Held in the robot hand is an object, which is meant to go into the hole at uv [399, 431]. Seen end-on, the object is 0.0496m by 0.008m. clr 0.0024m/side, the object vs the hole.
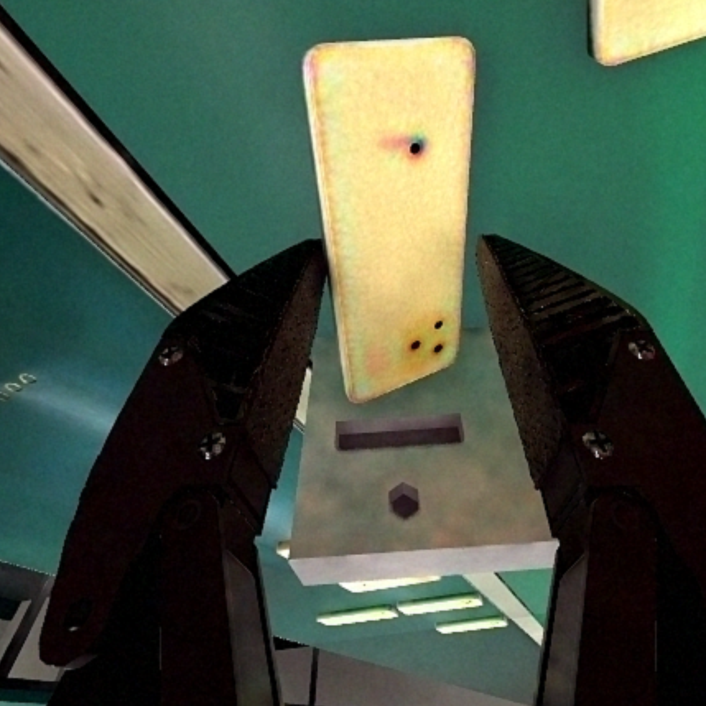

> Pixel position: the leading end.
[403, 378]
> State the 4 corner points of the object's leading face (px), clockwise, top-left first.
[348, 393], [444, 353], [455, 365], [355, 407]
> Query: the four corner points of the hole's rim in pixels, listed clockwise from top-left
[335, 421], [459, 413], [465, 442], [334, 451]
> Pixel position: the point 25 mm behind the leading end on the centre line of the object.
[402, 331]
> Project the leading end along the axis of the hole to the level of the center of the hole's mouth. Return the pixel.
[404, 409]
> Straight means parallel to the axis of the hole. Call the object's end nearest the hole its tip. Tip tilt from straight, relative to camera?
9° toward the camera.
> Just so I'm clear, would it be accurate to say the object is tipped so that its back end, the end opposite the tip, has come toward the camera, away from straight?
No
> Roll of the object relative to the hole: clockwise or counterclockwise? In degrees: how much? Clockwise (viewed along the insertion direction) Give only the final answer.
counterclockwise, 24°
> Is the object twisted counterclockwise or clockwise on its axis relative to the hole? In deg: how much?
counterclockwise, 24°
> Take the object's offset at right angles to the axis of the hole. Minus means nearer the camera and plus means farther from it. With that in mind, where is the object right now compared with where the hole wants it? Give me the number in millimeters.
+9.9 mm
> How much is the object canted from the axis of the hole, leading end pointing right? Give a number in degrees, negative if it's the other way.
0
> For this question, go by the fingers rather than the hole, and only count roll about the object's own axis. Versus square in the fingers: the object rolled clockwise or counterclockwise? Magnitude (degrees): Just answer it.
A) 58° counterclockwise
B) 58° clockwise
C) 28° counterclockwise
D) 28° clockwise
C
